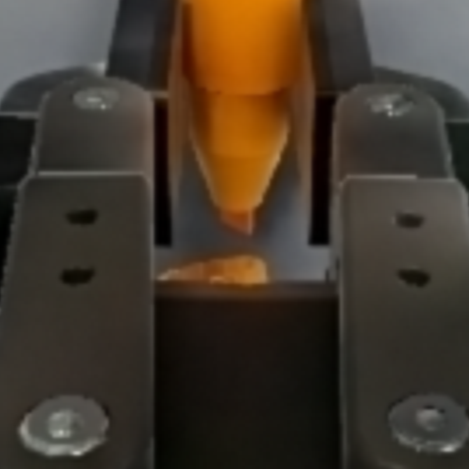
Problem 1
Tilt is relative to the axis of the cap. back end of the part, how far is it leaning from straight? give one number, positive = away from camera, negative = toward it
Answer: -22°
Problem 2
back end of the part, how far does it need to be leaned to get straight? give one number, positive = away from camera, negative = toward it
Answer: +22°
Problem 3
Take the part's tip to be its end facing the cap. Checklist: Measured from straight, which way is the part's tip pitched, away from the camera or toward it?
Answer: The tip is pitched 22° away from the camera.
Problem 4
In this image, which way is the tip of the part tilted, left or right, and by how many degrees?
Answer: Left, 10 degrees
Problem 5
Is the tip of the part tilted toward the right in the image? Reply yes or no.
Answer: no
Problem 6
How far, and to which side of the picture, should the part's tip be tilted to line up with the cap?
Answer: 10° to the right
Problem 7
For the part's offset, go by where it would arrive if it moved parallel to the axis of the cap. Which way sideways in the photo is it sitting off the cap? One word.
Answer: right
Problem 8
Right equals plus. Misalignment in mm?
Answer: 5 mm
